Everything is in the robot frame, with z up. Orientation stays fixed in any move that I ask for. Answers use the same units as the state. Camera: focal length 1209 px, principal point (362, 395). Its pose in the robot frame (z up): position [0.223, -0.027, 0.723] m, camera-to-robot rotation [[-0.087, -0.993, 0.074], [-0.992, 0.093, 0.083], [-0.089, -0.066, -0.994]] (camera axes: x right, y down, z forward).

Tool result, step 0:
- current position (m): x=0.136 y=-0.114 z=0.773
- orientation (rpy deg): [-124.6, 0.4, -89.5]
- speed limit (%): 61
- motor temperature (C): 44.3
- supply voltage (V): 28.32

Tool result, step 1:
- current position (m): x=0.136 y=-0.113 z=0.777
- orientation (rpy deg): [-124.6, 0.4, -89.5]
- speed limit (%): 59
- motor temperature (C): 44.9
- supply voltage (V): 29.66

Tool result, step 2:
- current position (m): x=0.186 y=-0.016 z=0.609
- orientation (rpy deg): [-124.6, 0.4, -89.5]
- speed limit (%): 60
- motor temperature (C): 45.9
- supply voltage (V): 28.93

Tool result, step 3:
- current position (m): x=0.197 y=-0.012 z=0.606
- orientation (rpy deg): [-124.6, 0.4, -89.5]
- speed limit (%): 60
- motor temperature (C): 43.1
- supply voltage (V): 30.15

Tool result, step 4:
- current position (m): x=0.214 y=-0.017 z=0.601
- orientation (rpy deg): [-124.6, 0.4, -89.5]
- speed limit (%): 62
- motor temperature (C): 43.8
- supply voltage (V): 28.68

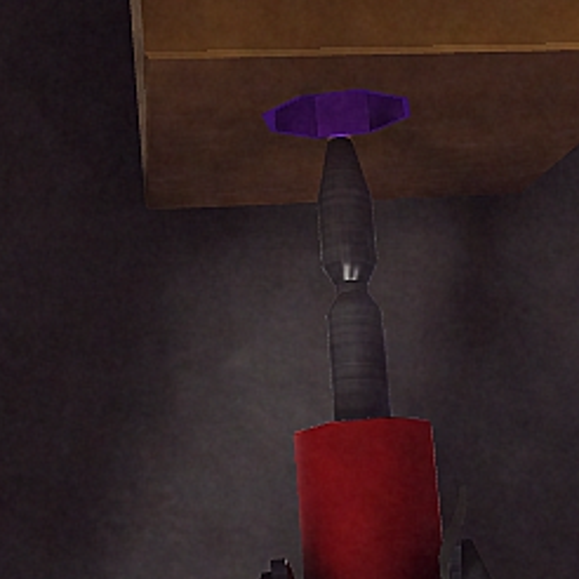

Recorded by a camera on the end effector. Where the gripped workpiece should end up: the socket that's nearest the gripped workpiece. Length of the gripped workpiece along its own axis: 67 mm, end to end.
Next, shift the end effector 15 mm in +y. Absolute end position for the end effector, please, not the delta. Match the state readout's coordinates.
x=0.214 y=-0.002 z=0.601

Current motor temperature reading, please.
43.8 C

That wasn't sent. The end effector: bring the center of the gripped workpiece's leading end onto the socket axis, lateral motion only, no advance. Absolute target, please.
x=0.214 y=-0.016 z=0.593

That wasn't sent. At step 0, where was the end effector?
x=0.136 y=-0.114 z=0.773
